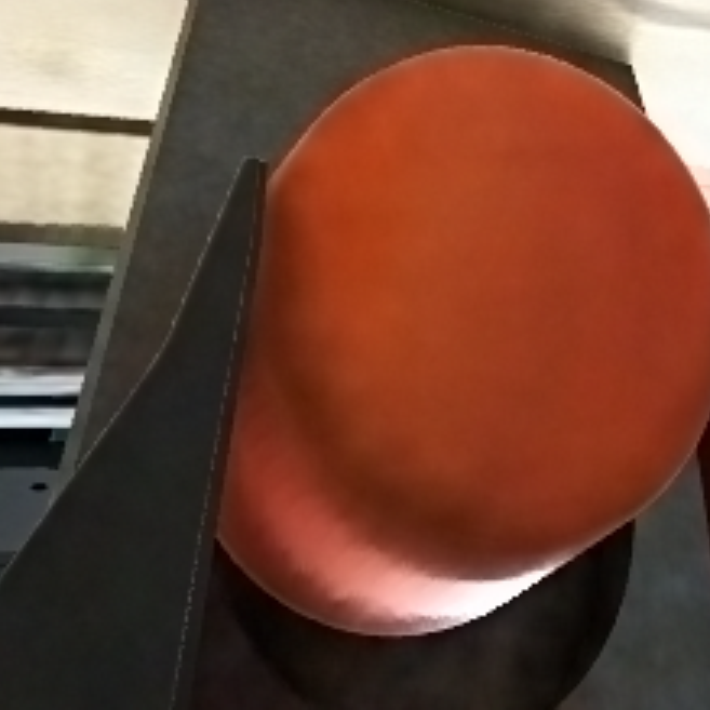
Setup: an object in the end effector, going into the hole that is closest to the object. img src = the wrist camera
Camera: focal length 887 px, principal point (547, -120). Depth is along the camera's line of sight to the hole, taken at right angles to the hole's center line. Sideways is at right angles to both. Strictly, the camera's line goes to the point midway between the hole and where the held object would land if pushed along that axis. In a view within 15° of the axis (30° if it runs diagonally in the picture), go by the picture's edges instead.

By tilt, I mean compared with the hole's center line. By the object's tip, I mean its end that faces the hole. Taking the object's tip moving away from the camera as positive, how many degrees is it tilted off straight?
17°
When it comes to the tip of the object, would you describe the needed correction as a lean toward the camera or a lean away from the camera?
Toward
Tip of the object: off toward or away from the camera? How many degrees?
Away, 17°
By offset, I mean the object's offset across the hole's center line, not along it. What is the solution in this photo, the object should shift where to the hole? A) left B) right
B
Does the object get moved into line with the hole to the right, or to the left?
right
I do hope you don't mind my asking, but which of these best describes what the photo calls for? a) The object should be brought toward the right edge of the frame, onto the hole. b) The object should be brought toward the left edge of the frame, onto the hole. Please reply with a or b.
a
